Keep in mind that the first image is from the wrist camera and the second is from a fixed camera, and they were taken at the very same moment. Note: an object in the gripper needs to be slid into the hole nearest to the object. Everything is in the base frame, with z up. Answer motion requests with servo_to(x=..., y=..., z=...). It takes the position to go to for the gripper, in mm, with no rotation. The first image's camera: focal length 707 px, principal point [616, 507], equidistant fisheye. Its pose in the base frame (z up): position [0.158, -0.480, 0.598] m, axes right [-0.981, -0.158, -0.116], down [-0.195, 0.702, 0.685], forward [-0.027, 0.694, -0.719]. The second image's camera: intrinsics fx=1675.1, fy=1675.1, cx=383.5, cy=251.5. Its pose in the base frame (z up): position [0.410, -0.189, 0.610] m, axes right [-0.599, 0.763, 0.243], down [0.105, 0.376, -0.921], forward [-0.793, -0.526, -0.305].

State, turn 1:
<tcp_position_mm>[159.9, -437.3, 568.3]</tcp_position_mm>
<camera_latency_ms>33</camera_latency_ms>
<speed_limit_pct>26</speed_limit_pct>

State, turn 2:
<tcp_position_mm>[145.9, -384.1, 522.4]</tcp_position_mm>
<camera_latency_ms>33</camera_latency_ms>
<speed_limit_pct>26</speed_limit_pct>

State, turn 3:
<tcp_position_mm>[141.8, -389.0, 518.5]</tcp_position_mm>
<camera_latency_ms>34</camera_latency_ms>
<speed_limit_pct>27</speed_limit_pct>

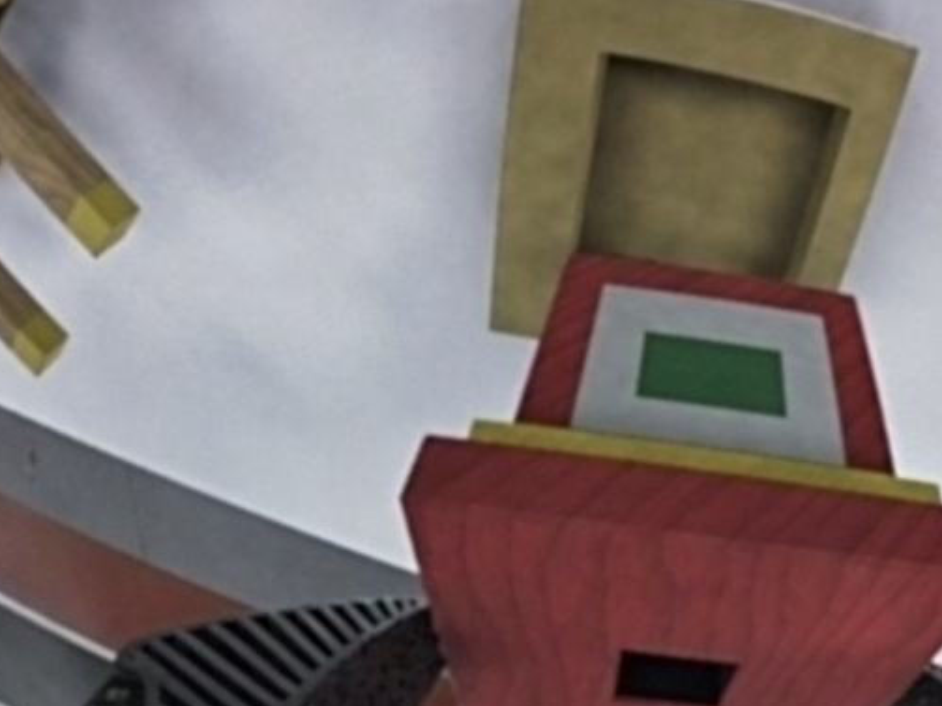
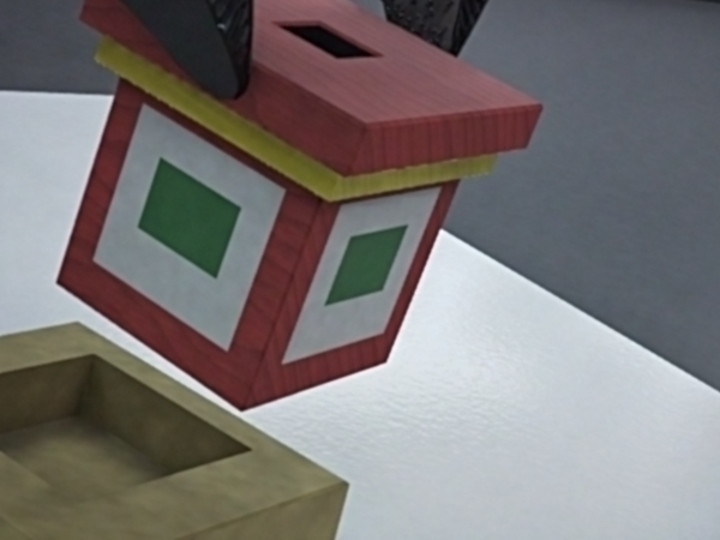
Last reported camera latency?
34 ms

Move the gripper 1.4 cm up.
servo_to(x=141.8, y=-389.0, z=532.5)
